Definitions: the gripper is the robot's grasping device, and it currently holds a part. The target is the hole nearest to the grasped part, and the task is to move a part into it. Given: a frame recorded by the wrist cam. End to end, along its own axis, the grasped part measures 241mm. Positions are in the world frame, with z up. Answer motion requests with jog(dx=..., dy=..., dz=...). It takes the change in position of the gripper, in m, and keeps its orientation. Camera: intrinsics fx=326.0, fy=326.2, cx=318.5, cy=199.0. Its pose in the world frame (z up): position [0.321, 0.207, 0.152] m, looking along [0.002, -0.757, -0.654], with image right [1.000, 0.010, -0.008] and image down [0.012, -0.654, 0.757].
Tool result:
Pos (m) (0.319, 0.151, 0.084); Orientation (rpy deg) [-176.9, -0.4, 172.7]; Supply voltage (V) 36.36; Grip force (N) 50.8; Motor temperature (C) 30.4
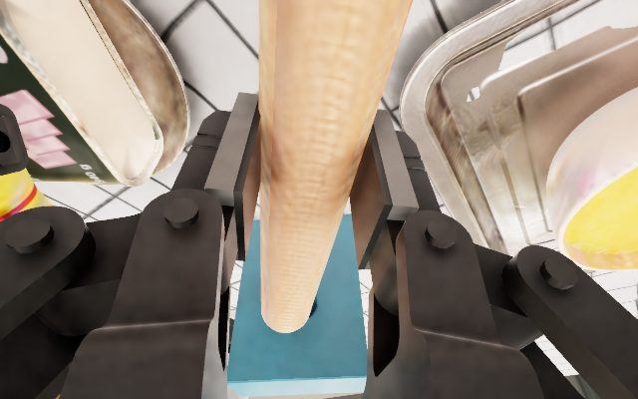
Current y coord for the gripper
0.151

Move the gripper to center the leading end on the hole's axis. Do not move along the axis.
jog(dx=0.001, dy=0.000, dz=-0.016)

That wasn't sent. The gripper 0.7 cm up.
jog(dx=0.000, dy=0.000, dz=0.007)

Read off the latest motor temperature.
30.4 C
